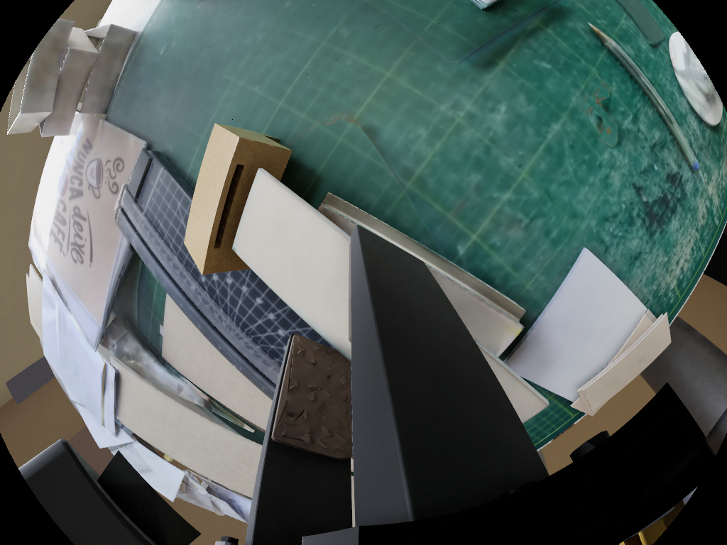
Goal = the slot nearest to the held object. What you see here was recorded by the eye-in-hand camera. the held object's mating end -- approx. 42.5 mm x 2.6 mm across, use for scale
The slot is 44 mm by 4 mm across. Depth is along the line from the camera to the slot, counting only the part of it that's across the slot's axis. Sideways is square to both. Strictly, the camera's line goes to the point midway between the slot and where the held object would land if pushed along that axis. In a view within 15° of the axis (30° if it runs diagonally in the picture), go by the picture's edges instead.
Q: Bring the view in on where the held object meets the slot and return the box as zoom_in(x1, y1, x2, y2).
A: zoom_in(120, 60, 380, 320)
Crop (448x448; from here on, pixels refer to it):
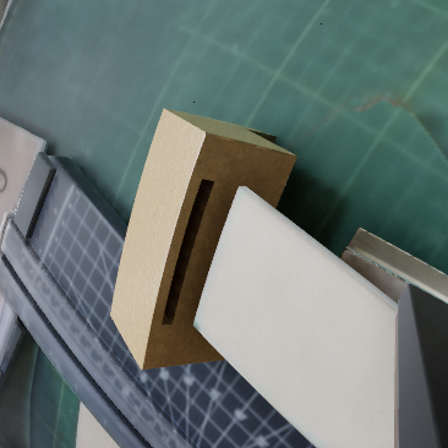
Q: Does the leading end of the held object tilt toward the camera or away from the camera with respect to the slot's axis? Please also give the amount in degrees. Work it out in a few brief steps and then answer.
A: If it were straight, the held object would be seen about 39° from end-on
It's seen about 51° from end-on
Its tail end leans 51 - 39 = 12° away from the camera, so its leading end points toward the camera
=> Toward, 12 degrees
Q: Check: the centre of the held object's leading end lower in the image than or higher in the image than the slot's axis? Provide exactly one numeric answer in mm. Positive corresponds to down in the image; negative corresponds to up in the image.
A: -5.2
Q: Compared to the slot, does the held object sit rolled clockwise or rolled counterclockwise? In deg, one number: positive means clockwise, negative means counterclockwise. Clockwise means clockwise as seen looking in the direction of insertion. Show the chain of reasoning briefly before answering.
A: Across its leading end, its midline runs from (195, 324) to (239, 184)
Matched to the slot, that would run from (190, 325) to (244, 184)
So it's rolled about 5° counterclockwise
=> -5
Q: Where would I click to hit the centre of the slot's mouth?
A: (184, 256)
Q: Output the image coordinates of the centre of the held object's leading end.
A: (214, 259)
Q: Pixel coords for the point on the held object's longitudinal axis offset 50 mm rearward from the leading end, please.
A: (352, 383)
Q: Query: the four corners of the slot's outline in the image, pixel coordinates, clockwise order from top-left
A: (201, 178), (214, 181), (172, 324), (160, 324)
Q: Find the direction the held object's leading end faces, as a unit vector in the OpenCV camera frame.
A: [-0.76, -0.62, 0.20]
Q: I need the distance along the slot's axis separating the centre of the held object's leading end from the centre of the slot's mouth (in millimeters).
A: 11.2 mm
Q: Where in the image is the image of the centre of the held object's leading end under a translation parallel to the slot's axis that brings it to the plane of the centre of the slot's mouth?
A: (196, 241)
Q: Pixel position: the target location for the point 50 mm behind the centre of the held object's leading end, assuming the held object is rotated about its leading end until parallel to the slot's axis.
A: (332, 375)
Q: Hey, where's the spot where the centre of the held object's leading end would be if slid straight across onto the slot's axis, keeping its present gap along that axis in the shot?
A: (200, 274)
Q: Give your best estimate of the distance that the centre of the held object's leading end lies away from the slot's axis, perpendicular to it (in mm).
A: 5.2 mm
